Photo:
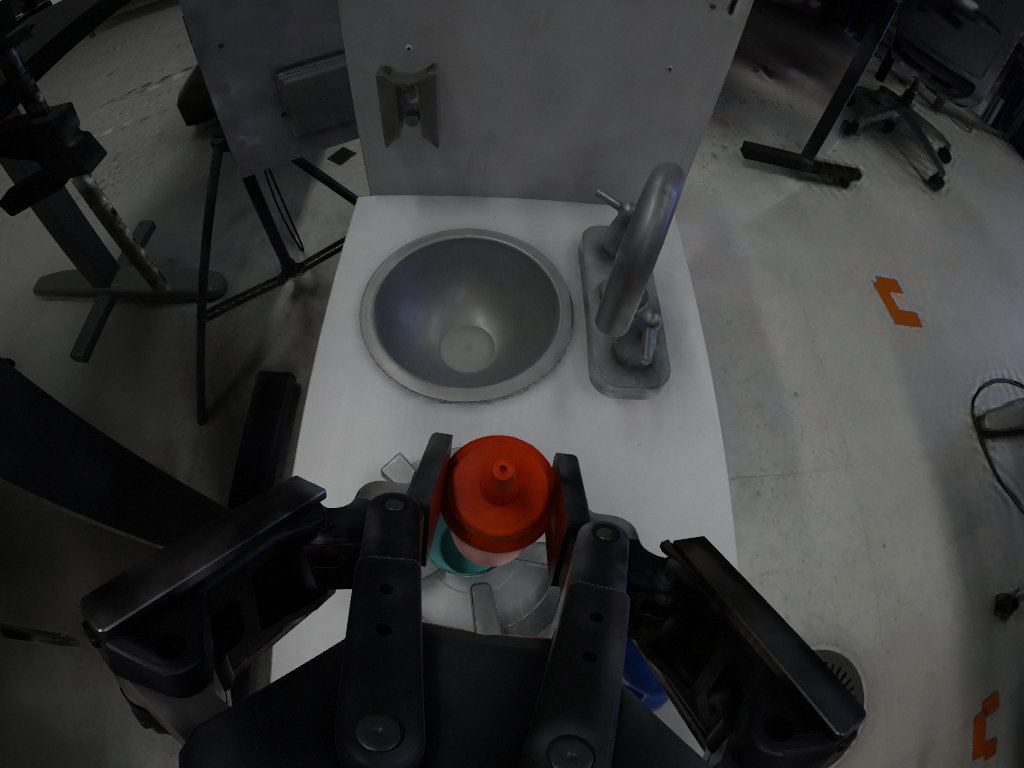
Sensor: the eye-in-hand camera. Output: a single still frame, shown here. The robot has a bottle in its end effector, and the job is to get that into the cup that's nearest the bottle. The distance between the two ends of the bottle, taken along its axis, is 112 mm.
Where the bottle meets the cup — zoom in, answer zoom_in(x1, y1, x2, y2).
zoom_in(320, 380, 600, 660)
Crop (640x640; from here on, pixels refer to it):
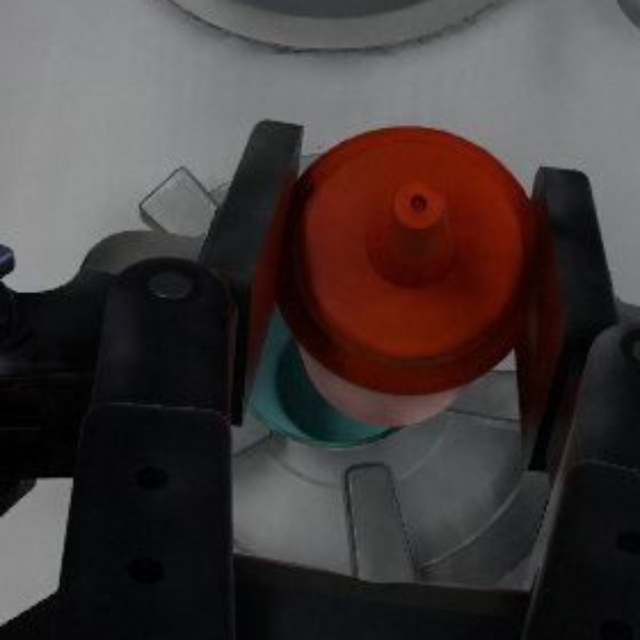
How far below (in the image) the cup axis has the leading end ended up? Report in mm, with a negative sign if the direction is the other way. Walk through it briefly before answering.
Leading end at [389, 339], cup at [335, 330]
Gap along the axis ≈ 7.9 mm
Pushed straight in, it lands at [388, 346]
Its miss has a component of 15.0 px down in the image
Scale that way ≈ 4.75 px/mm
Offset = 15.0 / 4.75 = 3.2 mm
So: 3.2
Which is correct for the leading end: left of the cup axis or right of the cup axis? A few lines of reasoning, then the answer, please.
Leading end at [389, 339], cup at [335, 330]
Gap along the axis ≈ 7.9 mm
Pushed straight in, it lands at [388, 346]
Its miss has a component of 53.4 px right
Scale that way ≈ 4.91 px/mm
Offset = 53.4 / 4.91 = 10.9 mm
So: Right
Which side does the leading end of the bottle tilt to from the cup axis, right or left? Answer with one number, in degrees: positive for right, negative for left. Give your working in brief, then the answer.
Leading end at [389, 339]
50 mm back along its center line: [398, 300]
If it were straight, that would be at [395, 277]
The difference has a component of 3.1 px right
At about 6.42 px/mm, that's 3.1 / 6.42 = 0.5 mm
Its upper end leans asin(0.5 / 50) = 1° that way, so its leading end points left
So: -1
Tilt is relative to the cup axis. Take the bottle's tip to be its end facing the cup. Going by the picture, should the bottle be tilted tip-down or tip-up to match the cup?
tip-down
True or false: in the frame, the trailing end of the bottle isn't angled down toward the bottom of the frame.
False
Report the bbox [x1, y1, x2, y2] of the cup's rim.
[223, 223, 449, 442]
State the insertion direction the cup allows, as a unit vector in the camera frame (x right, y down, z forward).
[-0.06, 0.46, 0.89]
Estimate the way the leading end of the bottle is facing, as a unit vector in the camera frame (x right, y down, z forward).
[-0.07, 0.40, 0.92]
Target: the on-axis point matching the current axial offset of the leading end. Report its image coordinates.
[334, 322]
